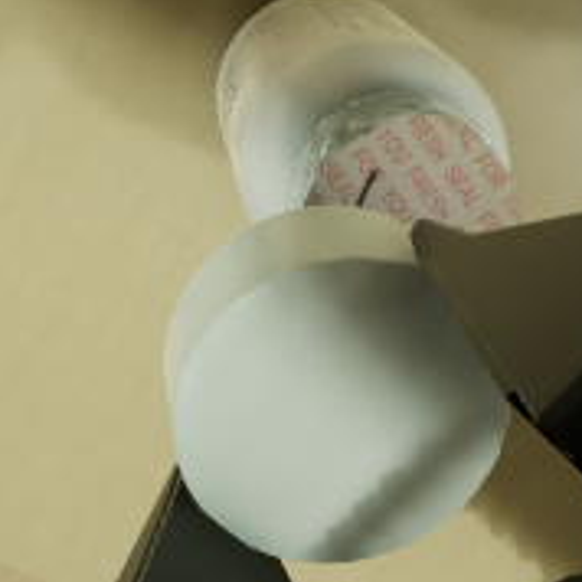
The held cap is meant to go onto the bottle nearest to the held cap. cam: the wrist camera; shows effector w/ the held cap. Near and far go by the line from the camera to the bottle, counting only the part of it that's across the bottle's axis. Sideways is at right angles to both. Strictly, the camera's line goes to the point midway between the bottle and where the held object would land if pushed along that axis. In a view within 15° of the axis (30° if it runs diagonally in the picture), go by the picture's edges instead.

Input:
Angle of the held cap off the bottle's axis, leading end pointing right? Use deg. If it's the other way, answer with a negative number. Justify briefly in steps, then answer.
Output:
Leading end at (320, 350)
10 mm back along its center line: (334, 388)
If it were straight, that would be at (334, 387)
The difference has a component of 0.3 px right
At about 7.53 px/mm, that's 0.3 / 7.53 = 0.0 mm
Its rear end leans asin(0.0 / 10) = 0° that way
So: 0

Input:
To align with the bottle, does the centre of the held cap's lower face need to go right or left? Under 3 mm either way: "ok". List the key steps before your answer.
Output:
Leading end at (320, 350), bottle at (415, 227)
Gap along the axis ≈ 22.7 mm
Pushed straight on, it lands at (296, 282)
Its miss has a component of 130.9 px left
Scale that way ≈ 6.16 px/mm
Offset = 130.9 / 6.16 = 21.2 mm
So: right

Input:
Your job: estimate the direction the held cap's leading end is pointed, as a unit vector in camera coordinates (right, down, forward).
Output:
[-0.12, -0.24, 0.96]

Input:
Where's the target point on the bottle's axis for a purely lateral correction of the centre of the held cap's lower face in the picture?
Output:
(456, 287)
